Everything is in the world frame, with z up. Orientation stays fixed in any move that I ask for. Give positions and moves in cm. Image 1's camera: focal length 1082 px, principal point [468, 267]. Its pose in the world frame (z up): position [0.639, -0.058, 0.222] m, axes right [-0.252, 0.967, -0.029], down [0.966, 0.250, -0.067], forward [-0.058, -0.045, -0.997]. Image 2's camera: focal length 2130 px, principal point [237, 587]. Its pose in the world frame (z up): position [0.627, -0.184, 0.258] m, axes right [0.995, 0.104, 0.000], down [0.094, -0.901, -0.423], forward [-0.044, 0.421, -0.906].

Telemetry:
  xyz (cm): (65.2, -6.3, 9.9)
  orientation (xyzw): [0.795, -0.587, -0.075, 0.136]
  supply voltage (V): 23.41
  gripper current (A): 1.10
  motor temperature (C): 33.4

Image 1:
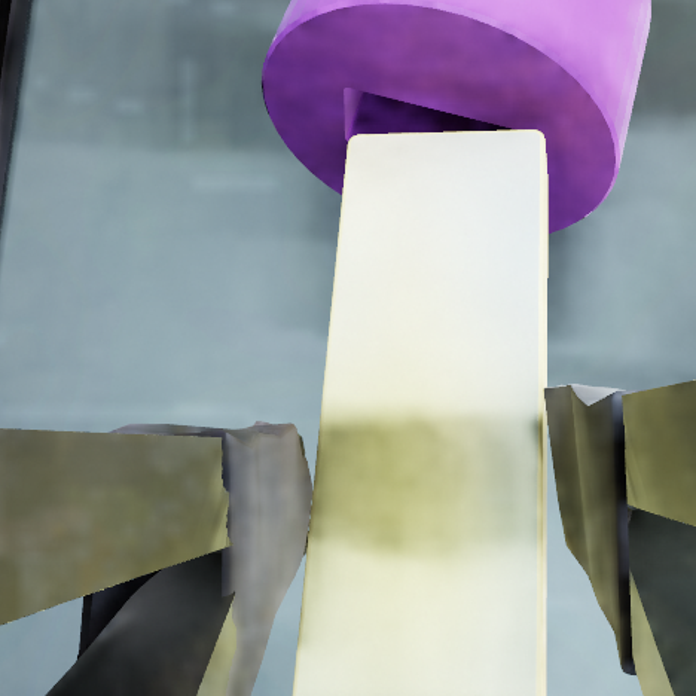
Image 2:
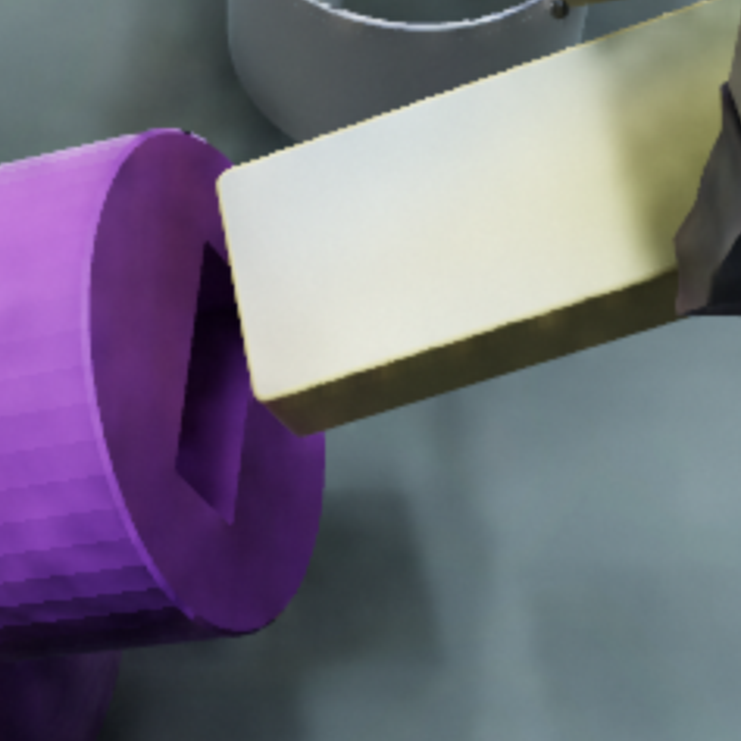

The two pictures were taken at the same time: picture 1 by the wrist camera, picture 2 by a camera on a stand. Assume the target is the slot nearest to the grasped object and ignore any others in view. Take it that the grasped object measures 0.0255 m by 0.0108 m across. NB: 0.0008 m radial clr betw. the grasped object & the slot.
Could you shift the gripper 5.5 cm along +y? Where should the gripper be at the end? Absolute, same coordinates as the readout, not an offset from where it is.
(65.2, -0.8, 9.9)
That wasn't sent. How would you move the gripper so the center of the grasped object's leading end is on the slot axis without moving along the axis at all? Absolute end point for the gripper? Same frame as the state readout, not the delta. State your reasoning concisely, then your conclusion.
Now at (65.2, -6.3, 9.9)
Move by (0.3, -0.3, -0.6)
x: 65.2 + 0.3 = 65.5
y: -6.3 - 0.3 = -6.6
z: 9.9 - 0.6 = 9.3
Answer: (65.5, -6.6, 9.3)
